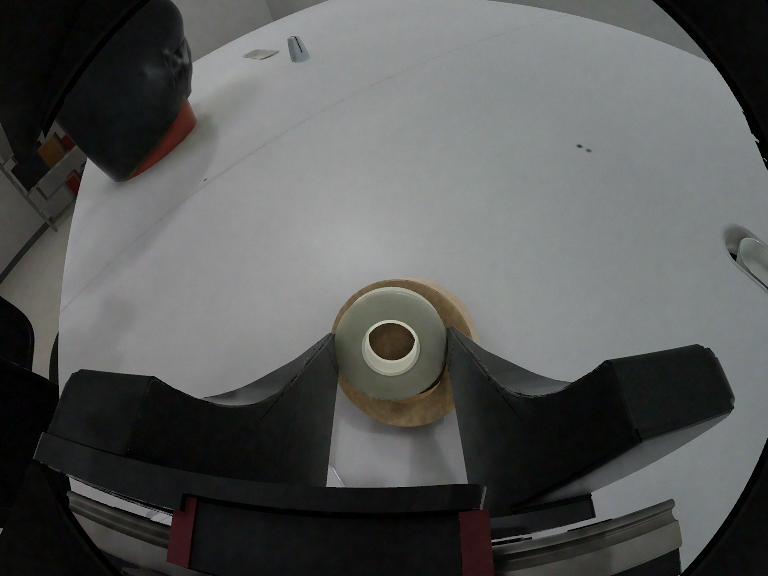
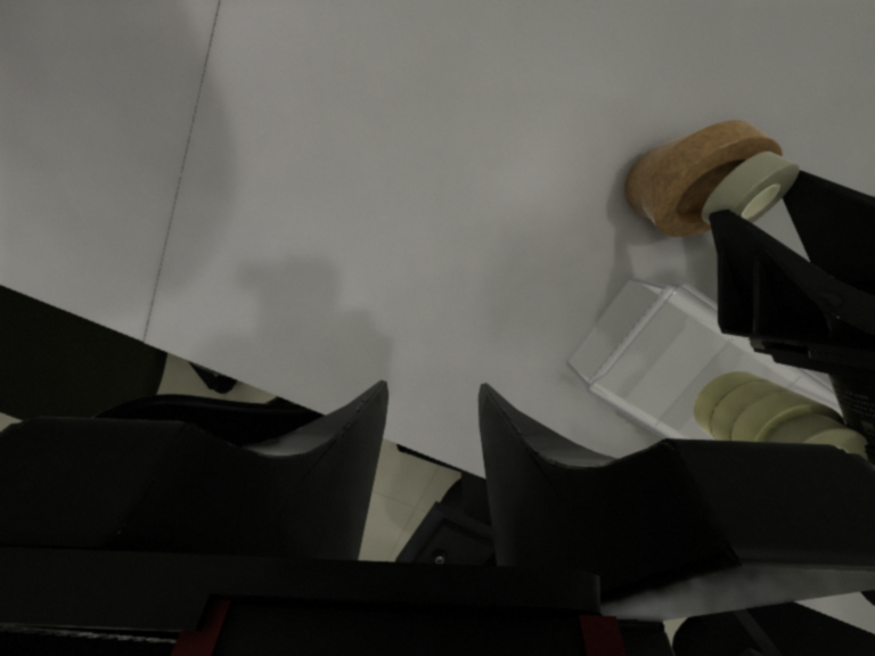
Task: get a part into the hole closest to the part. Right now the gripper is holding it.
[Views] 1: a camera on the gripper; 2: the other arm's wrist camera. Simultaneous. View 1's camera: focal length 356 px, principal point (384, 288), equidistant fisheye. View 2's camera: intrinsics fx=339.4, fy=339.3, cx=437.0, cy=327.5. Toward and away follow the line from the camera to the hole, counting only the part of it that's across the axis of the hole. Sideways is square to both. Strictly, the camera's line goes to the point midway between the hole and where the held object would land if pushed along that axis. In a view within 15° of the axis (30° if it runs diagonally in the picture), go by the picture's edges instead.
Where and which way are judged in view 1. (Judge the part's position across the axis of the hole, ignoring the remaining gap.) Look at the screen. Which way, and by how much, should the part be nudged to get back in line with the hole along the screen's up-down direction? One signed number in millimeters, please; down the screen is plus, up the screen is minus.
+12 mm

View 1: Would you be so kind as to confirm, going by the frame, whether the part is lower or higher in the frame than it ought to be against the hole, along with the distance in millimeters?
Higher, 12 mm

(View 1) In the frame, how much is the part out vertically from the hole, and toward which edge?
12 mm, toward the top edge

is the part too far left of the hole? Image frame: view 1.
no

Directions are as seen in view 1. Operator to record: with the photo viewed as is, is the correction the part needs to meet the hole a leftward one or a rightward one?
Leftward

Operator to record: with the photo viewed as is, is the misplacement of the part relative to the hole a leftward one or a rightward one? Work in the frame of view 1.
Rightward

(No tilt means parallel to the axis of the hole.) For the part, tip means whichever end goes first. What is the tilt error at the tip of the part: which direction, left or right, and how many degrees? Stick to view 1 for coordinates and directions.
Left, 17°

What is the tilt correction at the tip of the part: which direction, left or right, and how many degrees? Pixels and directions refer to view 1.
Right, 17°

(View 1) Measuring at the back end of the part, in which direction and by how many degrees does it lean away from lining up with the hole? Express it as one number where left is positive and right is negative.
-17°
